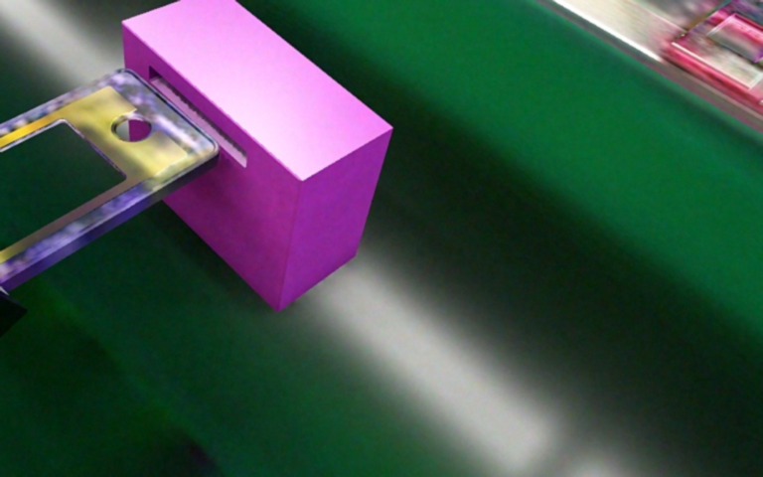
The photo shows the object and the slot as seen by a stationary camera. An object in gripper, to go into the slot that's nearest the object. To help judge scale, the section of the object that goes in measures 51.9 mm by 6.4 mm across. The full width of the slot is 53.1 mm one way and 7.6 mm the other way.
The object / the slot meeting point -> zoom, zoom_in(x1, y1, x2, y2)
zoom_in(0, 0, 360, 360)
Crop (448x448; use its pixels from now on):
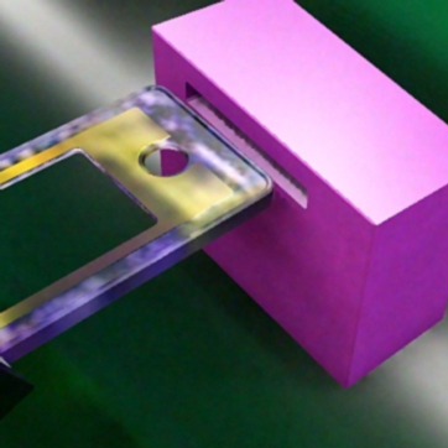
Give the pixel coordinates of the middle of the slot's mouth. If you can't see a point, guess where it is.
(244, 143)
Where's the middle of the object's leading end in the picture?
(218, 138)
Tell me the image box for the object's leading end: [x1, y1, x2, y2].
[161, 81, 278, 197]
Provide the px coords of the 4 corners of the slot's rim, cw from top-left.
(185, 80), (308, 190), (306, 210), (186, 101)
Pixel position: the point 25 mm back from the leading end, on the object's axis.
(140, 180)
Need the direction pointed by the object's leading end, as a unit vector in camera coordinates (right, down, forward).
[0.66, -0.53, 0.54]
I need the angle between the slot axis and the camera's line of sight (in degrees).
62.4
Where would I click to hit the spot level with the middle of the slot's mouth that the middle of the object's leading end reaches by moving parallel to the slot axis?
(235, 130)
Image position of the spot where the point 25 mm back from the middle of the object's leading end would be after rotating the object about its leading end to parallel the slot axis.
(138, 174)
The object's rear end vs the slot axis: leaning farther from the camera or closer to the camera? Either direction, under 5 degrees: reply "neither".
neither
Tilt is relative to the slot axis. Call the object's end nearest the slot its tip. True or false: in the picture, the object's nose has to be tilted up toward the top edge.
False
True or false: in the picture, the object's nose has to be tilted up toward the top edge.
False
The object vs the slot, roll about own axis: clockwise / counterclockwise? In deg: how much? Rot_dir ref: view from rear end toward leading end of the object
0.1 degrees counterclockwise
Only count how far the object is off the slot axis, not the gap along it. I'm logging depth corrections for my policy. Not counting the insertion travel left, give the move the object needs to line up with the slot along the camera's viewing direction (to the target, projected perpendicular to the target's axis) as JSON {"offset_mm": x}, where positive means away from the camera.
{"offset_mm": -1.4}
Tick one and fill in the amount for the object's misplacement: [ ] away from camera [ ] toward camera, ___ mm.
Away from camera, 1.4 mm
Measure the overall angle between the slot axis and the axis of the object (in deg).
3.8
